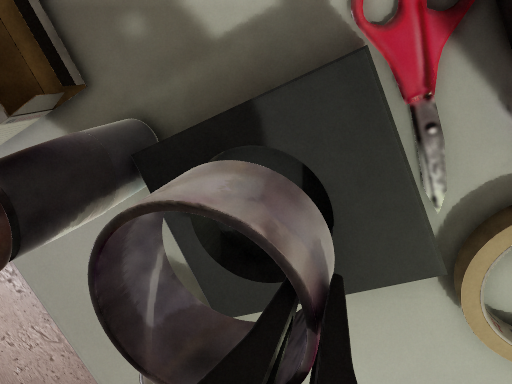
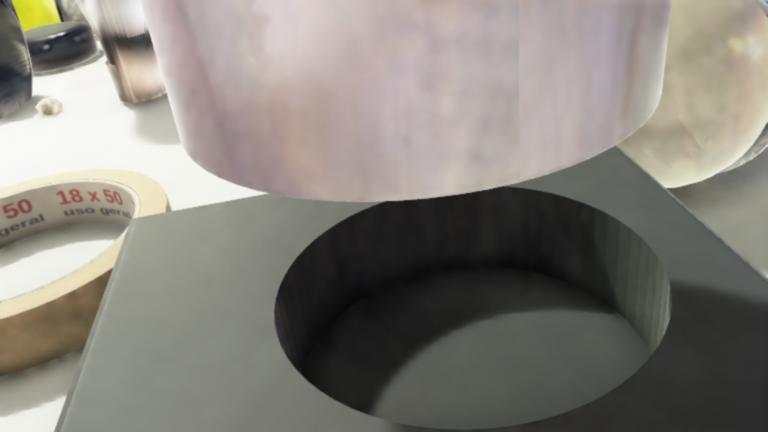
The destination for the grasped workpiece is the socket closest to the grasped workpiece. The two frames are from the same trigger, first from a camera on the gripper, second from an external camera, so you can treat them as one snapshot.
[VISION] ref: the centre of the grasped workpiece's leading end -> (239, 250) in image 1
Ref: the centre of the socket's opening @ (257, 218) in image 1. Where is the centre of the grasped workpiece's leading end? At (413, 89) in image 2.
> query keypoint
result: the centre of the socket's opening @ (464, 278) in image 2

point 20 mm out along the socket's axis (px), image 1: (246, 235)
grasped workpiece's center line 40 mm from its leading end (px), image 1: (198, 310)
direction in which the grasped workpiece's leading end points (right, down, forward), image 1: [0.29, -0.35, 0.89]
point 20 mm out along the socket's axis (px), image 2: (457, 196)
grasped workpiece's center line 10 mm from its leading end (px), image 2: (407, 32)
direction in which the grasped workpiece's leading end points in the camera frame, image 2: [0.11, 0.86, 0.50]
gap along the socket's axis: 44.5 mm
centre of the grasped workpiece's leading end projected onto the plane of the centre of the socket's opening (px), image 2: (436, 293)
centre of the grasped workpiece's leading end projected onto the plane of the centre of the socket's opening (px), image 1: (266, 209)

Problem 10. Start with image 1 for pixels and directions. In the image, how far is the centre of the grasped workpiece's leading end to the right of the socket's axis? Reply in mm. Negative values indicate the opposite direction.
4.8

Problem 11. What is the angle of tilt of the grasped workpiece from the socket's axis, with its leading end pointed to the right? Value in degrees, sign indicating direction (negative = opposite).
1

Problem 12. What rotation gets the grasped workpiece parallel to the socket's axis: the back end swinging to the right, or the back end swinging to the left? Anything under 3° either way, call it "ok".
ok

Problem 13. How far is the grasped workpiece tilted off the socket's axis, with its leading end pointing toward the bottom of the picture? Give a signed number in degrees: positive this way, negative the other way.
-1

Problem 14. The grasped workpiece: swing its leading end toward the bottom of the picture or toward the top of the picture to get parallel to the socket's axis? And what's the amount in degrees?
down, 1°

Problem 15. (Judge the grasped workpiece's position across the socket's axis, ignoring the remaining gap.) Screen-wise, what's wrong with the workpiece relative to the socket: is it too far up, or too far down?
It's too far up on the screen.

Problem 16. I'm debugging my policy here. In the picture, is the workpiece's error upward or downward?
Upward
